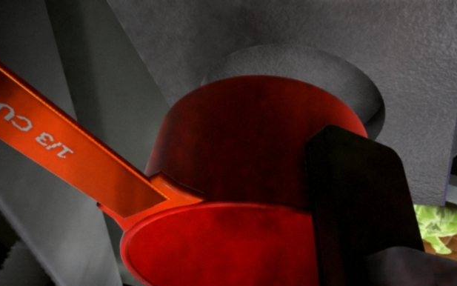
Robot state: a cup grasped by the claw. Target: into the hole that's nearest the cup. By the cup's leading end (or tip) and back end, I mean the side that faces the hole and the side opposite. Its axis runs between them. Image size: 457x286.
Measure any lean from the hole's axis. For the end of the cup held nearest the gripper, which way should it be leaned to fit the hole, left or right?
left
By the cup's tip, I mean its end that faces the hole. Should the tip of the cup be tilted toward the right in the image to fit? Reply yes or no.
yes
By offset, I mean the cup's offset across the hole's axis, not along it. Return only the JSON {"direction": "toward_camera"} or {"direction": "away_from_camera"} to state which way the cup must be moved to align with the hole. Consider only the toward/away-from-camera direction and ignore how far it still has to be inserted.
{"direction": "away_from_camera"}
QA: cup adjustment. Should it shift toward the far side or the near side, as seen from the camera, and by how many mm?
Far side, 12 mm
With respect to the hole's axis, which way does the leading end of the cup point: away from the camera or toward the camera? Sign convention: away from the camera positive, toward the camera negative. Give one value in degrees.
5
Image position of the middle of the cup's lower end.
(261, 148)
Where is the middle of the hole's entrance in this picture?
(287, 114)
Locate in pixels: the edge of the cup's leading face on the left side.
(161, 137)
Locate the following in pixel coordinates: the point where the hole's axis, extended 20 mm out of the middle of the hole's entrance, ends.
(279, 161)
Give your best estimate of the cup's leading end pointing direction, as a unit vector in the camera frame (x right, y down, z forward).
[0.11, -0.77, 0.63]
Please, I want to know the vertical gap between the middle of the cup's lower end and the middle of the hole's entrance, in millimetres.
24
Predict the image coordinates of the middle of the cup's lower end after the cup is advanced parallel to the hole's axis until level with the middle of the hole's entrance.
(274, 88)
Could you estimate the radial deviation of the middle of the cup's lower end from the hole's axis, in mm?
14
